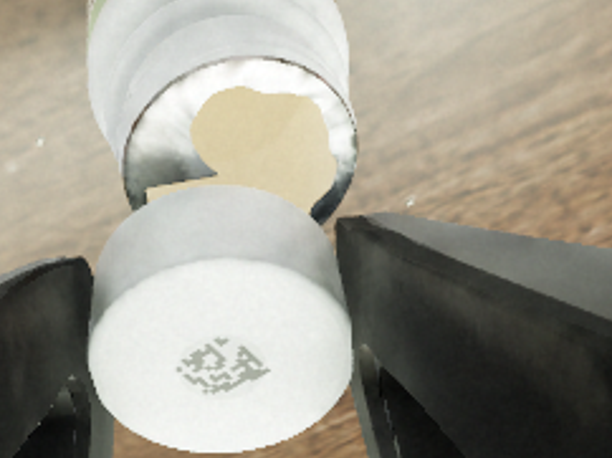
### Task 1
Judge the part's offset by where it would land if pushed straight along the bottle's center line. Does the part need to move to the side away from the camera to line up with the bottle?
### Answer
No

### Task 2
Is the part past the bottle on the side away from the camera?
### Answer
Yes

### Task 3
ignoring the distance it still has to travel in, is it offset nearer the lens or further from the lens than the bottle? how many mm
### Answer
further from the lens, 12 mm

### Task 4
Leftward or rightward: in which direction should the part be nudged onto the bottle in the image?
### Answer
Rightward

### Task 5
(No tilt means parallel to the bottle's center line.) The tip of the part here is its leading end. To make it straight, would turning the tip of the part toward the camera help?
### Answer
Yes

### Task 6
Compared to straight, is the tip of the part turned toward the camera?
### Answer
No

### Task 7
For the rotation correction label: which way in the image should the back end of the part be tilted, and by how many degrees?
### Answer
Right, 3.5°

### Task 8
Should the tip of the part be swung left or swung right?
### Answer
It should be swung left.
